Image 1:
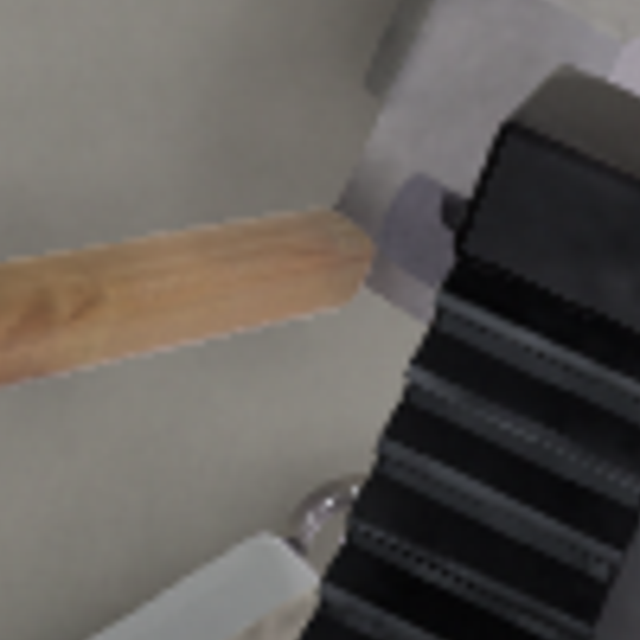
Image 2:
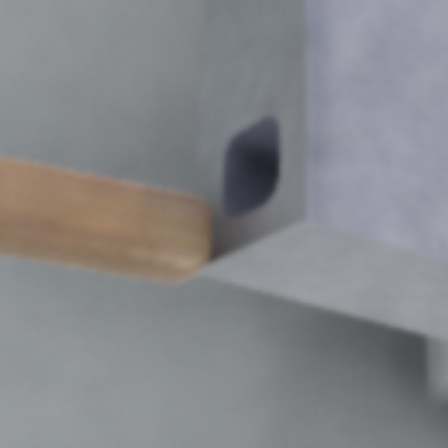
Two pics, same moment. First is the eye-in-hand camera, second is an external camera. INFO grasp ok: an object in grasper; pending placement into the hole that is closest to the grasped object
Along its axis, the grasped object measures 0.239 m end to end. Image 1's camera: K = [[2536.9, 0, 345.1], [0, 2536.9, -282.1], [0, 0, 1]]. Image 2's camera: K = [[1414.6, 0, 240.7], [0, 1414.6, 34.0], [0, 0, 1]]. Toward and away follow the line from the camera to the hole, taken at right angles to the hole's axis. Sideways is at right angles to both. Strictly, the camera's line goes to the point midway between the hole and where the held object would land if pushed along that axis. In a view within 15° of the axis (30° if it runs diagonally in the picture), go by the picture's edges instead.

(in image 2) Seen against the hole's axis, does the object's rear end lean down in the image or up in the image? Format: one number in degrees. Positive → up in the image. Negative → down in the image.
-5
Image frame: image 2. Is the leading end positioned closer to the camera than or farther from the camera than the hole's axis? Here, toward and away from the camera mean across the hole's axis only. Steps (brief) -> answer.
Image 2: leading end at [201, 242], hole at [250, 167]
Image 1: leading end at [342, 254], hole at [430, 232]
Let g be the gap along the axis, d the offset away from image 2's camera, and s the offset downward in image 2
s ≈ 7.8 mm
In image 2 it looks 2.3 mm out along the axis: 0.84 g + 0.54 d - 0.02 s = 2.3
In image 1 it looks -1.6 mm across the axis (down is positive): -0.99 d + 0.15 s = -1.6
Solving: g = 1.1 mm, d = 2.8 mm
So: farther
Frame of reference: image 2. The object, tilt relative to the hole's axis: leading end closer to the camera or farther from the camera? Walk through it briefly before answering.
If it were straight, the object would be seen about 58° from end-on
It's seen about 67° from end-on
Its rear end leans 67 - 58 = 9° farther from the camera, so its leading end points closer to the camera
So: closer
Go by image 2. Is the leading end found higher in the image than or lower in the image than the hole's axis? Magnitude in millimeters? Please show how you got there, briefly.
Leading end at [201, 242], hole at [250, 167]
Gap along the axis ≈ 1.1 mm
Pushed straight in, it lands at [210, 245]
Its miss has a component of 85.9 px down in the image
Scale that way ≈ 10.97 px/mm
Offset = 85.9 / 10.97 = 7.8 mm
So: 7.8 mm lower
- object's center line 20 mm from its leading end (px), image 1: [204, 282]
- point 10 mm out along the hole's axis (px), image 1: [384, 254]
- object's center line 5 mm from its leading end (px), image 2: [151, 233]
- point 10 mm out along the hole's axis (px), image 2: [159, 138]
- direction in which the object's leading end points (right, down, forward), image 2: [0.89, 0.22, 0.39]
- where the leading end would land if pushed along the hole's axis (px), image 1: [347, 252]
